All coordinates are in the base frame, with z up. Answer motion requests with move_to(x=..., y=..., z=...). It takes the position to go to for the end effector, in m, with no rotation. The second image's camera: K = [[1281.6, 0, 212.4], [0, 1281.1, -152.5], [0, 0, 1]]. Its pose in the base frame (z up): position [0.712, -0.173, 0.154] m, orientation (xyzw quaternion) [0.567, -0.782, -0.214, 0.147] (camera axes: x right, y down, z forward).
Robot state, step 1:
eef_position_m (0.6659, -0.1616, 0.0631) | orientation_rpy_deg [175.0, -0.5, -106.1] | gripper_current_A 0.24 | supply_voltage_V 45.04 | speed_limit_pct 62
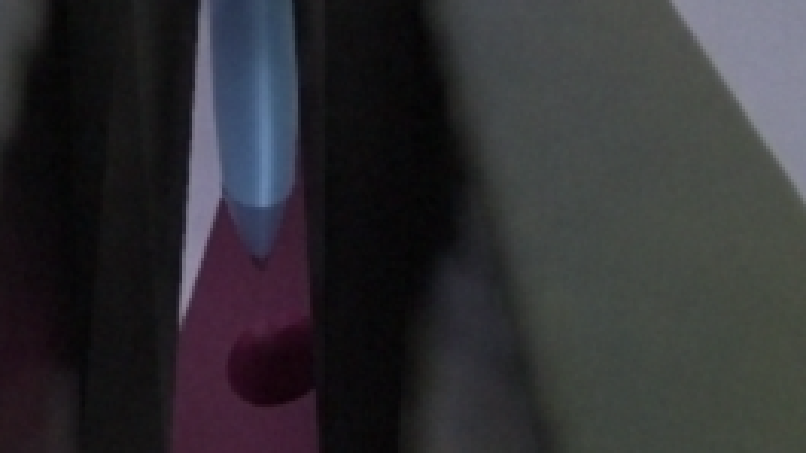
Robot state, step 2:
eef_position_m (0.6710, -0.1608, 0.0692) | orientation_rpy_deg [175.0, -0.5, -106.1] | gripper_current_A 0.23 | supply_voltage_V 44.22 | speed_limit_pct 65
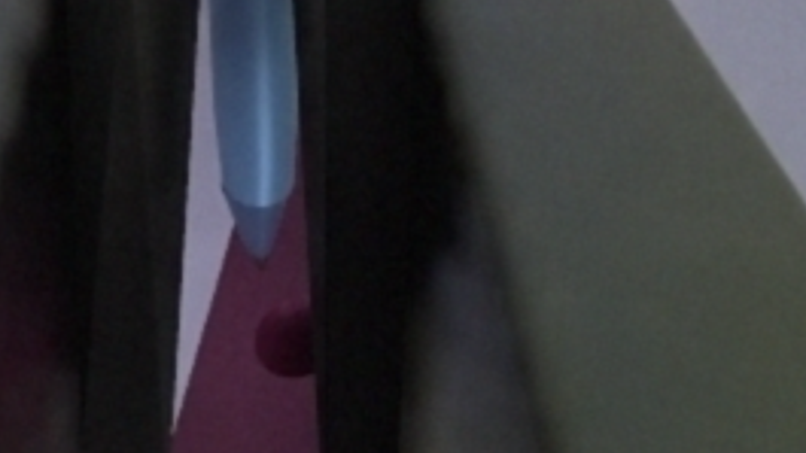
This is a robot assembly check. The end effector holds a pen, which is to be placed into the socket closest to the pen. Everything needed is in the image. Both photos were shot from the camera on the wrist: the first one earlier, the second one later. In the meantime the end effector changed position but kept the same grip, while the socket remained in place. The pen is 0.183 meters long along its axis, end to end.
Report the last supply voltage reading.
44.22 V
